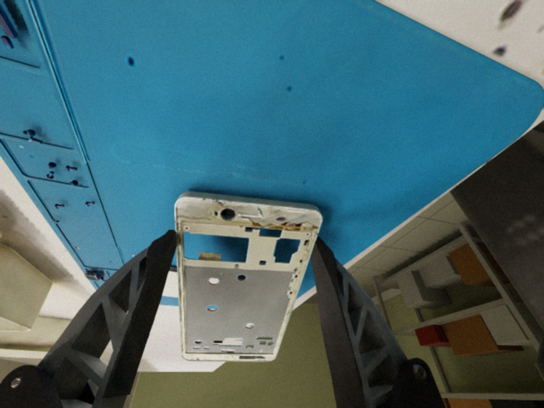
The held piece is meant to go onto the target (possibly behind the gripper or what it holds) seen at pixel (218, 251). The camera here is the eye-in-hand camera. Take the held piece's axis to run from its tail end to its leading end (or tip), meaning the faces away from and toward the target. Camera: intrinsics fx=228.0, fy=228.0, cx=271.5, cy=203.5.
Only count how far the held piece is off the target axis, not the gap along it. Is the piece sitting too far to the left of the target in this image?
No
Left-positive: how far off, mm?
-17 mm
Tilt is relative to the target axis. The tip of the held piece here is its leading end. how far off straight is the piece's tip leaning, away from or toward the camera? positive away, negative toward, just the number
+21°
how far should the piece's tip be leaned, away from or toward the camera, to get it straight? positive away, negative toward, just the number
-21°
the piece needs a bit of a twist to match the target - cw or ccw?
cw
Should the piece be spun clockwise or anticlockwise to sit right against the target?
clockwise
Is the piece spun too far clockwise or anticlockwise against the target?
anticlockwise
